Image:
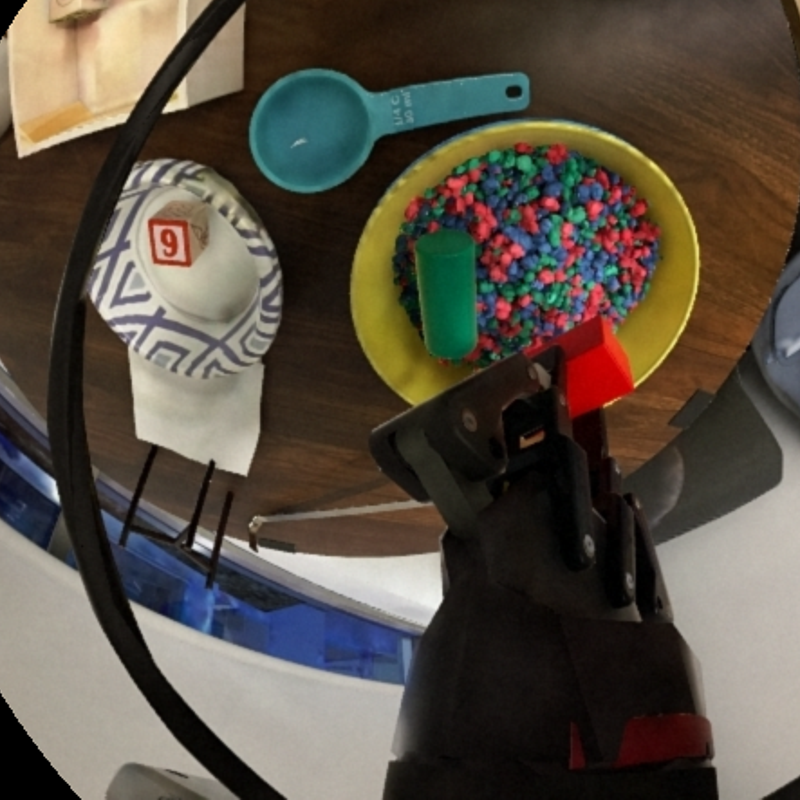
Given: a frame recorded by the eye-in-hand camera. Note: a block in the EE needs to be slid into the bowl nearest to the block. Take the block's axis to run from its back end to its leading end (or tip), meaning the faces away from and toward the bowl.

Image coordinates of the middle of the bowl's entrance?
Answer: x=534, y=305
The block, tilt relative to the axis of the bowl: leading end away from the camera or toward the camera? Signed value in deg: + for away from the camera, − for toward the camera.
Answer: 11
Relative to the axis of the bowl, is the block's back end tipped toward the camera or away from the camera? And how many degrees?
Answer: Toward, 11°
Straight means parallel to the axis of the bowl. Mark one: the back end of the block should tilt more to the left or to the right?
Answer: right
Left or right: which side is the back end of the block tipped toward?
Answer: Left
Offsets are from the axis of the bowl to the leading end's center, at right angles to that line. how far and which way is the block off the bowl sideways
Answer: 4.2 mm right
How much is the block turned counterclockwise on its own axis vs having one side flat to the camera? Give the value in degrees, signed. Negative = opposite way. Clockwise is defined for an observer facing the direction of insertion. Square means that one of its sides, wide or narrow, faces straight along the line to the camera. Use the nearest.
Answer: 33
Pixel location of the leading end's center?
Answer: x=562, y=362
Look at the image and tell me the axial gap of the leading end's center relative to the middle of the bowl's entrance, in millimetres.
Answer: 13.6 mm
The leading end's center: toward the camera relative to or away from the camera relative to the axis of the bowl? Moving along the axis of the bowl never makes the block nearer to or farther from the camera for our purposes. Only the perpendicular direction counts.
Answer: Away
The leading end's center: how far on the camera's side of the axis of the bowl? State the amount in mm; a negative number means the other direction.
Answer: -28.6
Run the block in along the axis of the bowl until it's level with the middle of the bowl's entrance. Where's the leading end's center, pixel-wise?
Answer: x=557, y=345
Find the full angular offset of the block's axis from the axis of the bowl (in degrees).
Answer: 16°
